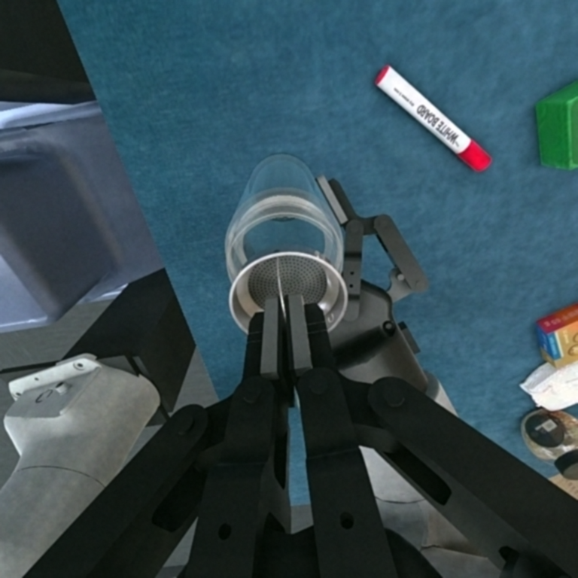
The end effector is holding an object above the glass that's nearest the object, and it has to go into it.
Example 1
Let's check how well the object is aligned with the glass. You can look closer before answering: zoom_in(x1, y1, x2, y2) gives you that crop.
zoom_in(200, 150, 390, 340)
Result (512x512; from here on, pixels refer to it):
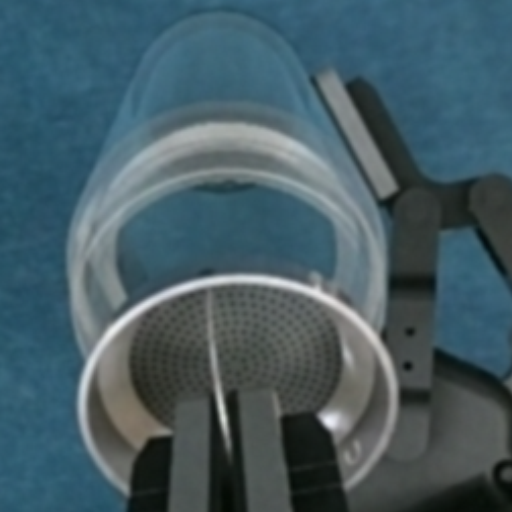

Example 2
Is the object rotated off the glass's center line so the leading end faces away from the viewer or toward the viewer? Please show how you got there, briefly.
Leading end at (236, 365)
10 mm back along its center line: (238, 399)
If it were straight, that would be at (238, 396)
The difference has a component of 3.3 px away from the viewer
At about 5.07 px/mm, that's 3.3 / 5.07 = 0.7 mm
Its rear end leans asin(0.7 / 10) = 4° that way, so its leading end points toward the viewer
Final answer: Toward

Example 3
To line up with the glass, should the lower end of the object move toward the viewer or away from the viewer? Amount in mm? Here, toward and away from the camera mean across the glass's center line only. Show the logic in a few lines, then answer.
Leading end at (236, 365), glass at (229, 319)
Gap along the axis ≈ 18.7 mm
Pushed straight in, it lands at (233, 316)
Its miss has a component of 2.7 px toward the viewer
Scale that way ≈ 4.52 px/mm
Offset = 2.7 / 4.52 = 0.6 mm
Final answer: 0.6 mm away

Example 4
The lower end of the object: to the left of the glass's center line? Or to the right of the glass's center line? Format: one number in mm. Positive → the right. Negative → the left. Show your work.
Leading end at (236, 365), glass at (229, 319)
Gap along the axis ≈ 18.7 mm
Pushed straight in, it lands at (233, 316)
Its miss has a component of 4.3 px to the right
Scale that way ≈ 5.1 px/mm
Offset = 4.3 / 5.1 = 0.8 mm
Final answer: 0.8

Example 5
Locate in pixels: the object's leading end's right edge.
(355, 359)

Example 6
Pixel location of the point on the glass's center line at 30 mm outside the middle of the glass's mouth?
(233, 404)

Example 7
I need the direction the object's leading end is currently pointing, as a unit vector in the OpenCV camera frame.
[-0.04, -0.58, 0.82]

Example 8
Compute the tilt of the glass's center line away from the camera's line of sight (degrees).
27
